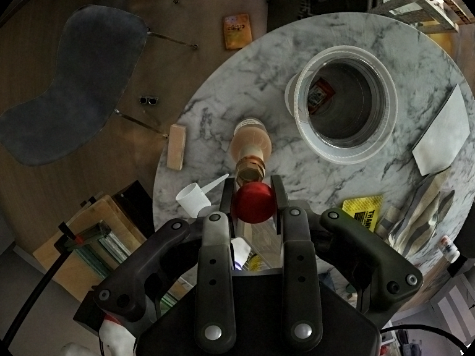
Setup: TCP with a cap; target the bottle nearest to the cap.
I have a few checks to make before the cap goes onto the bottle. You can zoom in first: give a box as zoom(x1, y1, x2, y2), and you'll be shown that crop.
zoom(210, 130, 310, 230)
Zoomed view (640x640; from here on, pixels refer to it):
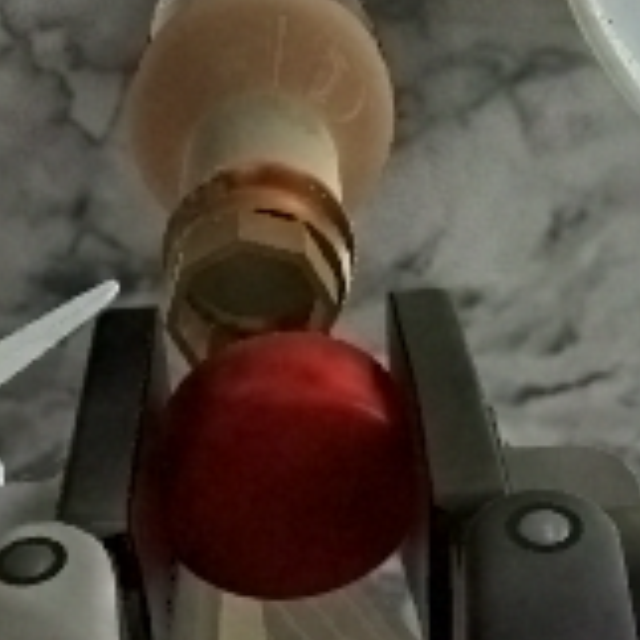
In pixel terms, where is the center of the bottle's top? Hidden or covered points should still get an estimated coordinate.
(250, 318)
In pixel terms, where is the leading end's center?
(281, 436)
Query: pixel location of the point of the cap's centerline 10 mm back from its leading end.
(281, 490)
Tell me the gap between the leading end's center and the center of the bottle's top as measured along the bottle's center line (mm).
27
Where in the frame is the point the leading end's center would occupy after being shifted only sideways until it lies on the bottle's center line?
(247, 434)
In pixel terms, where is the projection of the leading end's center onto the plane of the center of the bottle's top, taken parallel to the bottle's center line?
(279, 319)
